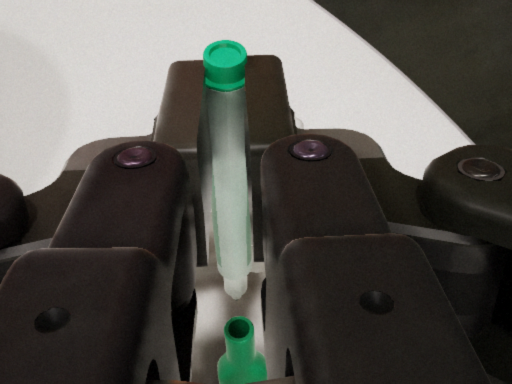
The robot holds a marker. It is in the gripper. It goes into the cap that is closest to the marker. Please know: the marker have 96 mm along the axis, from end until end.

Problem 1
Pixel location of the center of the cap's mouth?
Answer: (238, 328)

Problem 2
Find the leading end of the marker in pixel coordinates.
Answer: (236, 299)

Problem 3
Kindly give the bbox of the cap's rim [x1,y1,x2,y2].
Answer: [228, 319, 249, 338]

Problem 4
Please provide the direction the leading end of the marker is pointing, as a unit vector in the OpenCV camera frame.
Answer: [0.00, 0.61, 0.79]

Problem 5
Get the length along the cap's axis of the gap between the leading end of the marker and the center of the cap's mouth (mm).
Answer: 15.3 mm

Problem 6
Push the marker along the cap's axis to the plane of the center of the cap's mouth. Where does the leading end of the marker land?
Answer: (238, 324)

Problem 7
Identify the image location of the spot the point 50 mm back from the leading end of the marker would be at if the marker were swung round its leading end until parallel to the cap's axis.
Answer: (226, 191)

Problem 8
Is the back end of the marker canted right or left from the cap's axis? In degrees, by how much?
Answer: right, 1 deg

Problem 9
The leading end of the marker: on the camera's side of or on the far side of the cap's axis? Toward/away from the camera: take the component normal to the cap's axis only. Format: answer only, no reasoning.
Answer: far side

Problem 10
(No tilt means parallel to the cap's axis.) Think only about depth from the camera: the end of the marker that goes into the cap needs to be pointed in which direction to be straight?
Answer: Toward the camera

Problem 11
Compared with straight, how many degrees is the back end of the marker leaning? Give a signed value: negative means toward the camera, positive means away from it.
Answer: -6°
